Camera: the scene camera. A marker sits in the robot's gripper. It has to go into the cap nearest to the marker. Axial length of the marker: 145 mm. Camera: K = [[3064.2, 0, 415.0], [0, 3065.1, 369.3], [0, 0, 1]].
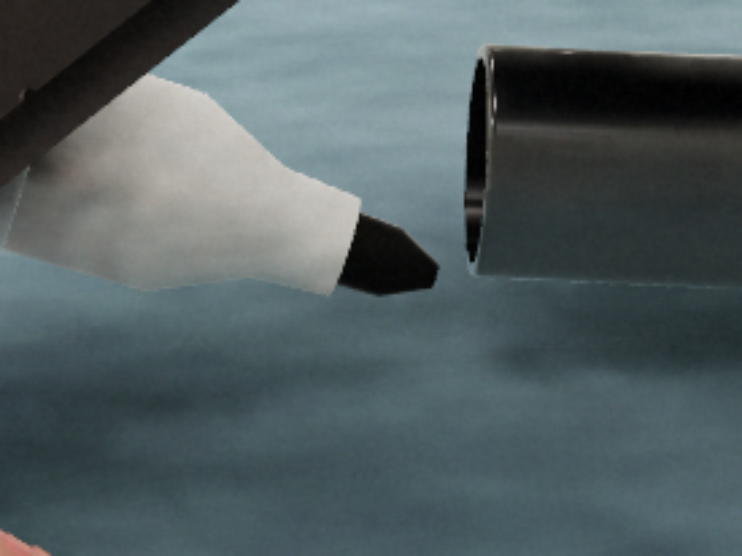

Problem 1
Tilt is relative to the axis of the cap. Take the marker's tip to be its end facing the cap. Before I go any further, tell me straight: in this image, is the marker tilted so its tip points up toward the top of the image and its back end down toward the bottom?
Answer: No
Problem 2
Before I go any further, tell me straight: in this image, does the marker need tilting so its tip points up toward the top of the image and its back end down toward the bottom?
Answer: Yes
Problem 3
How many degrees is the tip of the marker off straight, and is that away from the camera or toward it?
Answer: 3°, away from the camera
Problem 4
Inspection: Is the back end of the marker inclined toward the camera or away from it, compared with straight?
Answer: The back end is inclined 3° toward the camera.
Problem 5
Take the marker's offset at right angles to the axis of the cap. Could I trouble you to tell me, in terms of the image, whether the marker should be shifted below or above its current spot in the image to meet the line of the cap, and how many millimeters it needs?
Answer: Above, 7 mm
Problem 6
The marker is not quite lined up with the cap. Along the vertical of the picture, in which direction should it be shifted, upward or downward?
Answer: Upward
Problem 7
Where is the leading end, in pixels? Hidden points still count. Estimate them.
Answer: (434,276)
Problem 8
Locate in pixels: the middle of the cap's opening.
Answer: (476,160)
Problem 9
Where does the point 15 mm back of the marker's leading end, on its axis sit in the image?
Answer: (206,202)
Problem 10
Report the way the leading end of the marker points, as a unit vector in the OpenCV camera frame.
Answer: [0.94, 0.30, 0.14]
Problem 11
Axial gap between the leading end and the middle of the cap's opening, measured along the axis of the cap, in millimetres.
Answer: 3 mm
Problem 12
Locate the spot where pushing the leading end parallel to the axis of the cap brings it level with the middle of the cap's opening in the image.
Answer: (474,278)
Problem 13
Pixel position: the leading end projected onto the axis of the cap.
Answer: (436,158)
